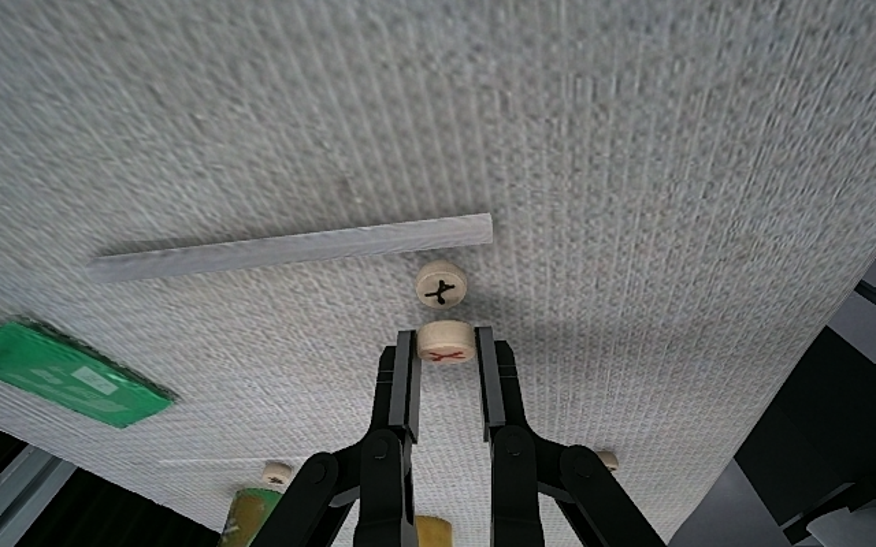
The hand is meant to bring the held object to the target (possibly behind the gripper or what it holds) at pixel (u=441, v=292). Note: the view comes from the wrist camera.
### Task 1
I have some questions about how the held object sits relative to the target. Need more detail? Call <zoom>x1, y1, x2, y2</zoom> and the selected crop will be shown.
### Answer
<zoom>350, 240, 510, 400</zoom>
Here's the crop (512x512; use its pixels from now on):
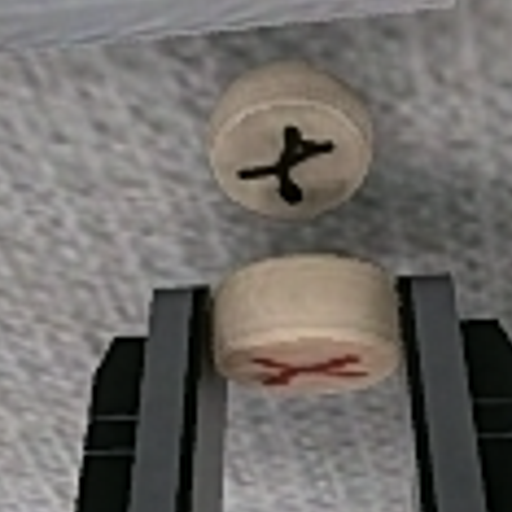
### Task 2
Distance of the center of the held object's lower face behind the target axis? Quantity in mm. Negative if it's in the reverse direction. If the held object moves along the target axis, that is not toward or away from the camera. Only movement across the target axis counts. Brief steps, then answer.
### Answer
Leading end at (305, 286), target at (289, 165)
Gap along the axis ≈ 23.9 mm
Pushed straight on, it lands at (304, 166)
Its miss has a component of 0.5 px away from the viewer
Scale that way ≈ 5.03 px/mm
Offset = 0.5 / 5.03 = 0.1 mm
Final answer: 0.1
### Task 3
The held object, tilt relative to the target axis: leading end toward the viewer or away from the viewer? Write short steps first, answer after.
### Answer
If it were straight, the held object would be seen about 48° from end-on
It's seen about 68° from end-on
Its rear end leans 68 - 48 = 20° away from the viewer, so its leading end points toward the viewer
Final answer: toward
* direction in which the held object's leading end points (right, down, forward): [-0.02, -0.85, 0.53]
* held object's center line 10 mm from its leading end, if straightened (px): (306, 347)
